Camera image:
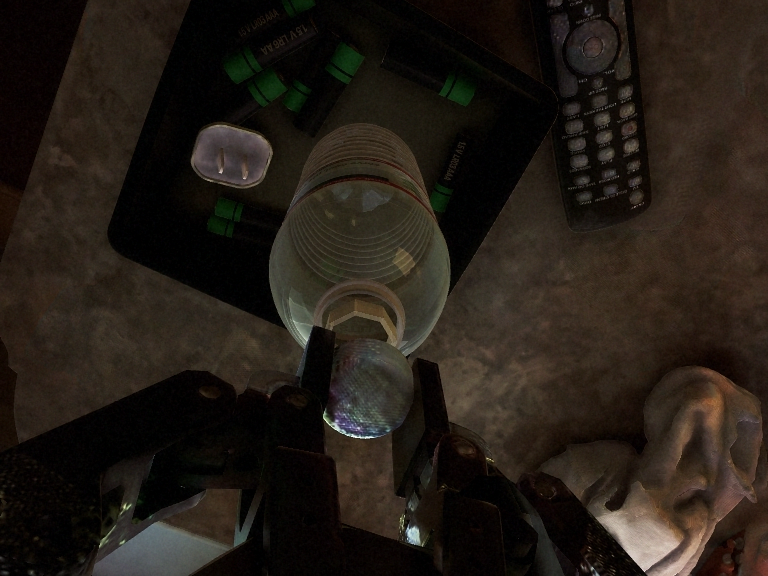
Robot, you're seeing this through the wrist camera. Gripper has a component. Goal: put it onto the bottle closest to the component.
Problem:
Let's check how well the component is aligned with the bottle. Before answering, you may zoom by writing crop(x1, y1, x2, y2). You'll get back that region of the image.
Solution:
crop(280, 270, 450, 440)
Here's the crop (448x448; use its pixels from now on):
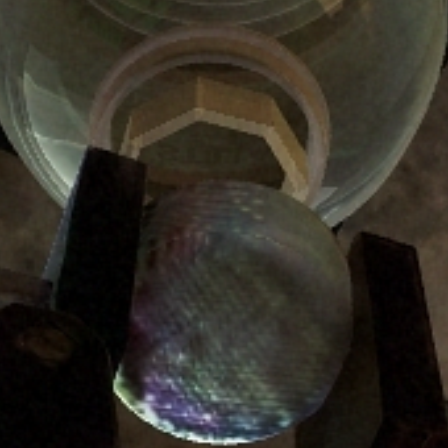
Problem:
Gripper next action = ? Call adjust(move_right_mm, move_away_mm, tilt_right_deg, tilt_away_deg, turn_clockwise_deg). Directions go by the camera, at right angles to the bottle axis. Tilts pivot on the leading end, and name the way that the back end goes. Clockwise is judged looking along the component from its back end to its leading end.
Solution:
adjust(-1.9, -8.3, 1, 0, 0)
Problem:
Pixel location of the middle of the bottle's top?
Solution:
(208, 197)
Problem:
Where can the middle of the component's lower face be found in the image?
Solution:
(225, 288)
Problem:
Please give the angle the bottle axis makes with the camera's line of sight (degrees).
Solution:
29°
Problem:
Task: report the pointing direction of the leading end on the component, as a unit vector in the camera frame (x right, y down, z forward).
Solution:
[-0.01, -0.42, 0.91]
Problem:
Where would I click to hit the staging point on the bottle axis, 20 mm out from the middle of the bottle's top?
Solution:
(207, 298)
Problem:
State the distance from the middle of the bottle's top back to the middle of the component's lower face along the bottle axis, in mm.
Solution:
5.1 mm
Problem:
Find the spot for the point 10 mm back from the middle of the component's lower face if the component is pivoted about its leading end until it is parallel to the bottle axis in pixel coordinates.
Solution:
(225, 341)
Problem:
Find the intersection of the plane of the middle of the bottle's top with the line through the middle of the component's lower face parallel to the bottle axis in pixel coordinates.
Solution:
(225, 263)
